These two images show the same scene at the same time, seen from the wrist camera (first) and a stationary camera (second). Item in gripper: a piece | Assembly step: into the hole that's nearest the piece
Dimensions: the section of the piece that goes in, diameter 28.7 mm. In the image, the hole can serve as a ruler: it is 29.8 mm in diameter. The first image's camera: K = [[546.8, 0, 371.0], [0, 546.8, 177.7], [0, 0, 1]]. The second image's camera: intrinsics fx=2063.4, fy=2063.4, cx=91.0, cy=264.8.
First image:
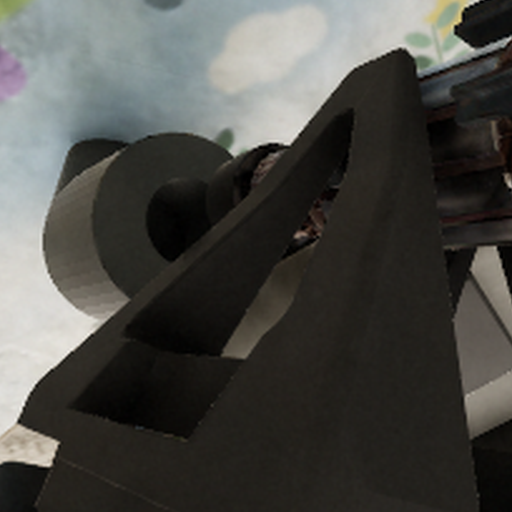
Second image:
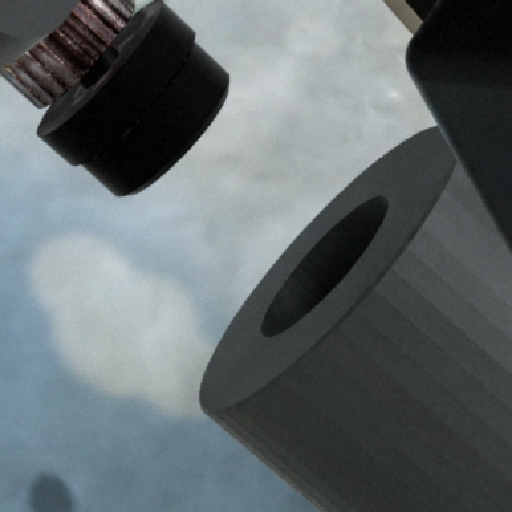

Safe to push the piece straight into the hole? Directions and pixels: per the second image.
Not yet. Swing the piece's back end 4 degrees away from the camera, pivoting on its leading end. Then slide it straight in.
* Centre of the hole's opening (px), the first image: (190, 222)
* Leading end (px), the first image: (245, 203)
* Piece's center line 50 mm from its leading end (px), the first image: (367, 176)
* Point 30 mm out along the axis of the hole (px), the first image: (244, 205)
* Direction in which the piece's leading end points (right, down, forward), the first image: [-0.70, 0.16, 0.69]
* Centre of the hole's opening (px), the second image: (323, 266)
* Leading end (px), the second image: (176, 139)
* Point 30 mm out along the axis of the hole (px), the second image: (185, 144)
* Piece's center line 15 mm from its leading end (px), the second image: (108, 76)
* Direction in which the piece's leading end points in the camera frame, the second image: [0.73, 0.65, 0.22]
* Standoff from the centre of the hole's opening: 31.6 mm
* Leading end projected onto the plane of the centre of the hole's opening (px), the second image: (323, 267)
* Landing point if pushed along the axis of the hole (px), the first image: (189, 221)
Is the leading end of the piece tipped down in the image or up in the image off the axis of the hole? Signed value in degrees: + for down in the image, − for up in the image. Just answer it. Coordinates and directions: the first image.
-3
